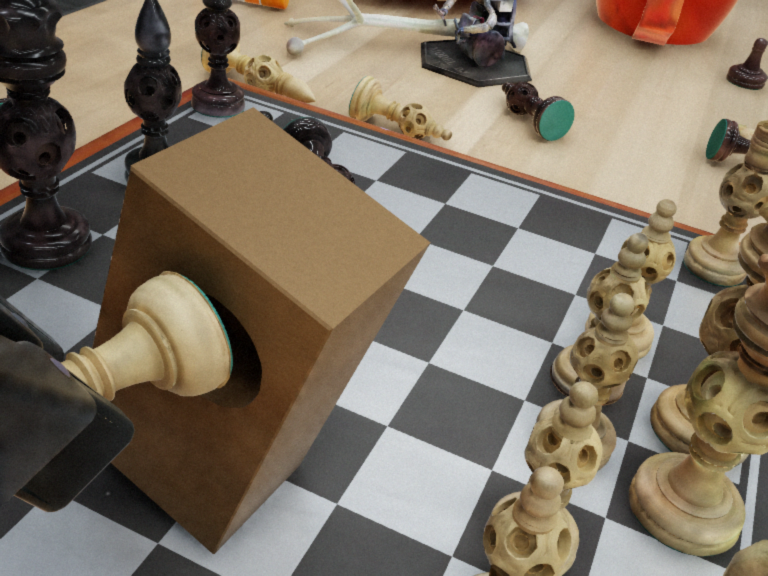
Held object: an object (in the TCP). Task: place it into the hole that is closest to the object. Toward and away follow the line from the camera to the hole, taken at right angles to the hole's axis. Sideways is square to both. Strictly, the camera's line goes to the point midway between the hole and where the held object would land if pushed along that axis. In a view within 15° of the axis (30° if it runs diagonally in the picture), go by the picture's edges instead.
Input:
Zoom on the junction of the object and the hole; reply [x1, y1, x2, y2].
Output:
[60, 120, 390, 450]
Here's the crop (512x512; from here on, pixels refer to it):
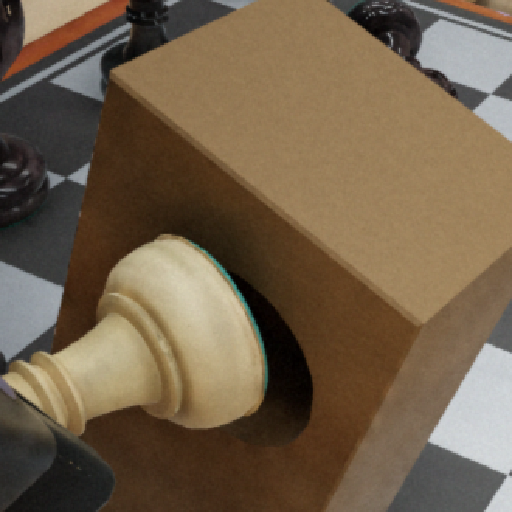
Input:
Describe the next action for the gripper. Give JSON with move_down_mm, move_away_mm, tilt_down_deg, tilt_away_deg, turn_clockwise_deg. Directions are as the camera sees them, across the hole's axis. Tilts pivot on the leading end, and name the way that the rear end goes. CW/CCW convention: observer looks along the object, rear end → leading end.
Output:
{"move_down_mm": 5.4, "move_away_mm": 7.0, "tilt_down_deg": 9, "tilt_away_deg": -9, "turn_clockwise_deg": 0}
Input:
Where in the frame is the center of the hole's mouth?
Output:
(228, 355)
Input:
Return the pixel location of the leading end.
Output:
(210, 323)
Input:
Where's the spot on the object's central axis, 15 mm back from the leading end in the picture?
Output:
(121, 368)
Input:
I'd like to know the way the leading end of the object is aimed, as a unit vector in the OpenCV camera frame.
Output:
[0.69, -0.38, 0.61]
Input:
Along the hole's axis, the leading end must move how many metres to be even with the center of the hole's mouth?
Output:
0.0038 m
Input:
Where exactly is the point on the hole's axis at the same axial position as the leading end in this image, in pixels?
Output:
(211, 368)
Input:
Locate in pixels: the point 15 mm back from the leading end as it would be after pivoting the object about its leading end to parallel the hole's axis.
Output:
(136, 377)
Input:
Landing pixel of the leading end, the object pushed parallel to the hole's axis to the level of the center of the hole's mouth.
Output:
(227, 311)
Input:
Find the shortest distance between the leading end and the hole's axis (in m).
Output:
0.0088
